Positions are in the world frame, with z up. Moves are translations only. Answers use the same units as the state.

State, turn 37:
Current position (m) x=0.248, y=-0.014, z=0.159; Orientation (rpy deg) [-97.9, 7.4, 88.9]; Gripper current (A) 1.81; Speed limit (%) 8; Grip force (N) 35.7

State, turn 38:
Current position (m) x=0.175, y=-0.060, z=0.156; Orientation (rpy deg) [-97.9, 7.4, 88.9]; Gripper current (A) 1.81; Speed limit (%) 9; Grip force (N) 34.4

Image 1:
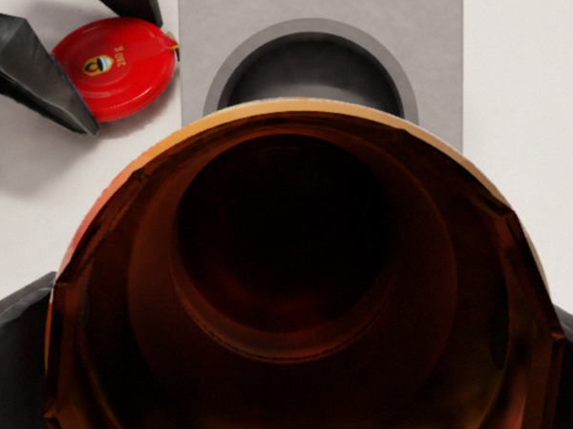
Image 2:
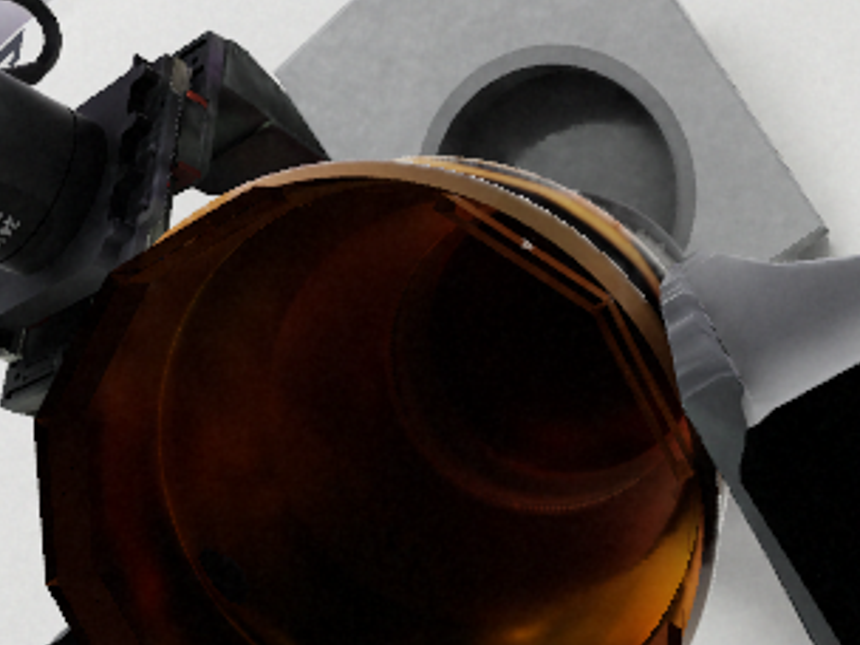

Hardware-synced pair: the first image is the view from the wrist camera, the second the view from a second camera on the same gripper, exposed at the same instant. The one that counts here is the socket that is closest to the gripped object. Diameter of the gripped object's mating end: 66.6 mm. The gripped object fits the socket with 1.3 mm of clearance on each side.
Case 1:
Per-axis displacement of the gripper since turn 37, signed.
x=-0.073, y=-0.046, z=-0.003
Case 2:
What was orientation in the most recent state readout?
[-97.9, 7.4, 88.9]
